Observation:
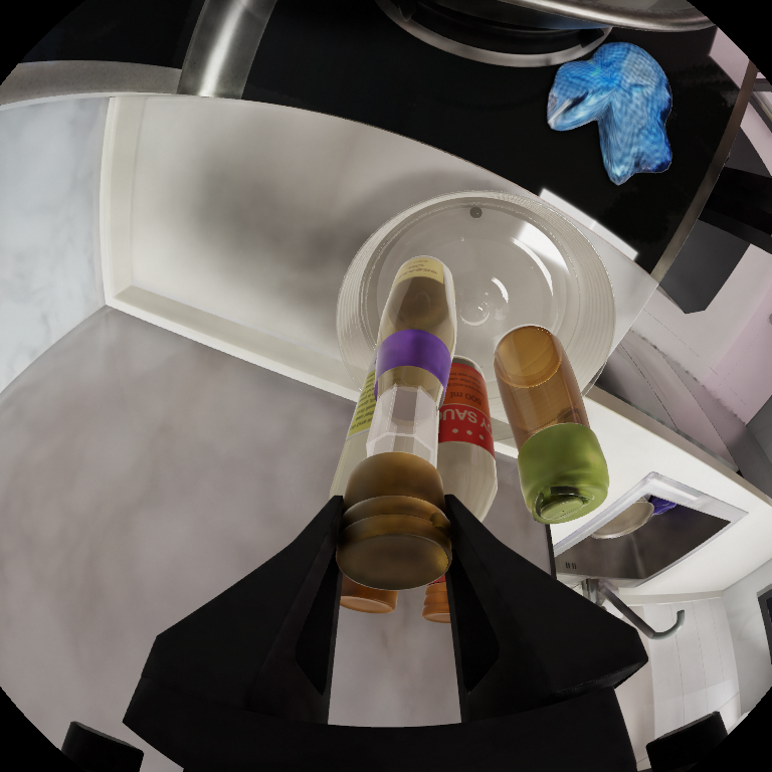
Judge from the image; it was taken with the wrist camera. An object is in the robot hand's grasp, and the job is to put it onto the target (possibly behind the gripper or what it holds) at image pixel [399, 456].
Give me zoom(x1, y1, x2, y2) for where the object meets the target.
zoom(260, 380, 530, 650)
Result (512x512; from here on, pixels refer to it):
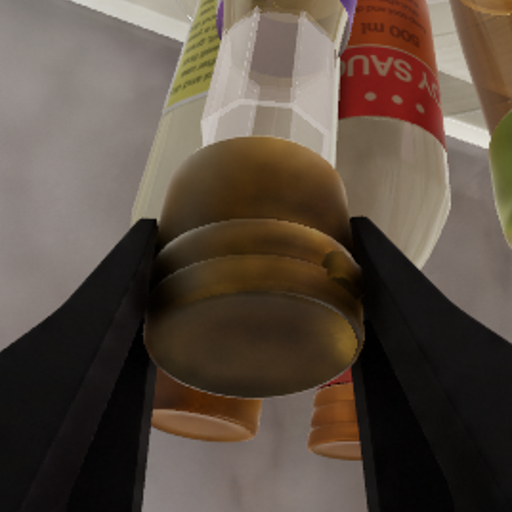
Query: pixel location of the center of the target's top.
[265, 145]
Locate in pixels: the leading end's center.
[255, 203]
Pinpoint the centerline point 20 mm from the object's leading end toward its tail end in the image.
[254, 286]
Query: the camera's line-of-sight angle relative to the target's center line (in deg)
50
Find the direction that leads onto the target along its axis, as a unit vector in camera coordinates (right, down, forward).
[0.14, -0.61, 0.78]
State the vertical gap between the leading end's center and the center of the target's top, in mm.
17.3
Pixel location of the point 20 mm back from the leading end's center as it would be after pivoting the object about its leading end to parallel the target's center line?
[239, 297]
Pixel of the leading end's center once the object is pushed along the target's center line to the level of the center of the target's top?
[265, 135]
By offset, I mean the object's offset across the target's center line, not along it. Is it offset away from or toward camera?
Toward
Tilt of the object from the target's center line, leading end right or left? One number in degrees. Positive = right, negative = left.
-6
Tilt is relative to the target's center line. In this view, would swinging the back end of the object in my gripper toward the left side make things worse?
No
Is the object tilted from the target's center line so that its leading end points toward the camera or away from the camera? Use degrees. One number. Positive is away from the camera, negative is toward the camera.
11
